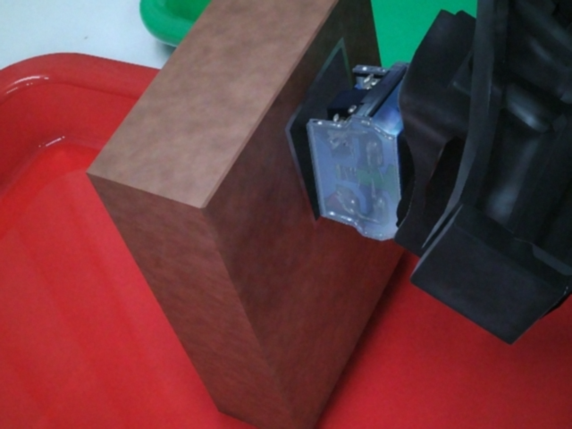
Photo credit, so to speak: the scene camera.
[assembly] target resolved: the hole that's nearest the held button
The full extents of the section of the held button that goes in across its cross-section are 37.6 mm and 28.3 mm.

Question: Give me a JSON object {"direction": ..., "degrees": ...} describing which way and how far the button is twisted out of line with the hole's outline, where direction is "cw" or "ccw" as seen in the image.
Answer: {"direction": "cw", "degrees": 13}
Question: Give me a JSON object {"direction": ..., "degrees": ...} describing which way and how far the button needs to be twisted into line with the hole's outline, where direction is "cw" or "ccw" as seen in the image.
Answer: {"direction": "ccw", "degrees": 13}
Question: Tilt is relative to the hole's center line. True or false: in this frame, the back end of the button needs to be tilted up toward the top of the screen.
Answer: False
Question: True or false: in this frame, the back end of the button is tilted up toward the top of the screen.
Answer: True
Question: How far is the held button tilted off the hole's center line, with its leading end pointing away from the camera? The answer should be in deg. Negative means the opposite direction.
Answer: 2
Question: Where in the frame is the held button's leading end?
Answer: [338, 140]
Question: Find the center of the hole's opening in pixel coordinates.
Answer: [328, 136]
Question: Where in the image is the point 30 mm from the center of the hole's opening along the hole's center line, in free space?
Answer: [434, 164]
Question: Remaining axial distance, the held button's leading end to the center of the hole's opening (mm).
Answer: 2.7 mm
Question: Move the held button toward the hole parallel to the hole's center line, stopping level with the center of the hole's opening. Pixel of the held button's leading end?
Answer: [328, 137]
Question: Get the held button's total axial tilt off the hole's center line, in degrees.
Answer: 4
